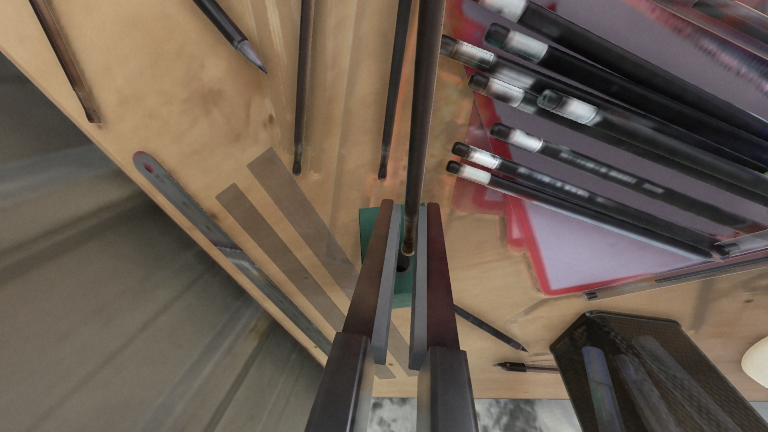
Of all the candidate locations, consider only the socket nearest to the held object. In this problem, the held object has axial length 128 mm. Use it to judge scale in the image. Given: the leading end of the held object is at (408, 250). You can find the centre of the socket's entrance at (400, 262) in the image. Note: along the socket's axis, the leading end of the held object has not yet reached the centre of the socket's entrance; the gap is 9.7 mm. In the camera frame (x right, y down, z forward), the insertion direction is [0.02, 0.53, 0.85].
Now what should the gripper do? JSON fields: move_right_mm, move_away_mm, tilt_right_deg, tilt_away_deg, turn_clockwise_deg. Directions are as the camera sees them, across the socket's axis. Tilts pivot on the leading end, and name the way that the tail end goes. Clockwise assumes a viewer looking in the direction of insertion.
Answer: {"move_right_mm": -2.7, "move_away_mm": -2.3, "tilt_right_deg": 3, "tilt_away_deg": -17, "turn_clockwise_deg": 0}
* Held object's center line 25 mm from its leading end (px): (412, 205)
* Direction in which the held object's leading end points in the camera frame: [0.01, 0.76, 0.65]
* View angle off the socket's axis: 20 degrees
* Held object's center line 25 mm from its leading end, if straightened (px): (413, 222)
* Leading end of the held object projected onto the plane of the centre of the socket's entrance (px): (406, 258)
